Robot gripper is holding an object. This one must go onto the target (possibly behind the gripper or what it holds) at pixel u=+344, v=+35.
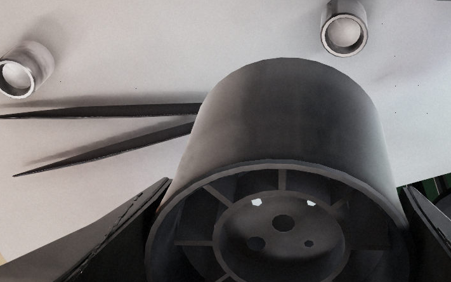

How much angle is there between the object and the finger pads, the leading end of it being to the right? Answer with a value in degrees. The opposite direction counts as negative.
-1
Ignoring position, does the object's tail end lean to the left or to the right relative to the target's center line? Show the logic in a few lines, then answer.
Leading end at (288, 143)
50 mm back along its center line: (279, 273)
If it were straight, that would be at (272, 271)
The difference has a component of 7.7 px to the right
At about 4.84 px/mm, that's 7.7 / 4.84 = 1.6 mm
Its tail end leans asin(1.6 / 50) = 2° that way, so its leading end points to the left
Answer: Right
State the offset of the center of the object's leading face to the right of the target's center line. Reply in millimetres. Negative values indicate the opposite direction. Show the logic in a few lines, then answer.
Leading end at (288, 143), target at (344, 35)
Gap along the axis ≈ 68.6 mm
Pushed straight on, it lands at (301, 45)
Its miss has a component of 42.0 px to the left
Scale that way ≈ 2.7 px/mm
Offset = 42.0 / 2.7 = 15.6 mm
Answer: -15.6
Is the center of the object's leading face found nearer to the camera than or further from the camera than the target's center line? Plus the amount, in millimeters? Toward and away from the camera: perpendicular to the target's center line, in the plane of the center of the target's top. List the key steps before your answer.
Leading end at (288, 143), target at (344, 35)
Gap along the axis ≈ 68.6 mm
Pushed straight on, it lands at (301, 45)
Its miss has a component of 12.1 px further from the camera
Scale that way ≈ 2.52 px/mm
Offset = 12.1 / 2.52 = 4.8 mm
Answer: Further, 4.8 mm
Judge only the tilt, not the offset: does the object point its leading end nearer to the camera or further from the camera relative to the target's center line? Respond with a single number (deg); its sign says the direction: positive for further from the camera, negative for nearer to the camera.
-1
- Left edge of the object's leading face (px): (194, 139)
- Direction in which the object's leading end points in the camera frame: [0.01, -0.52, 0.85]
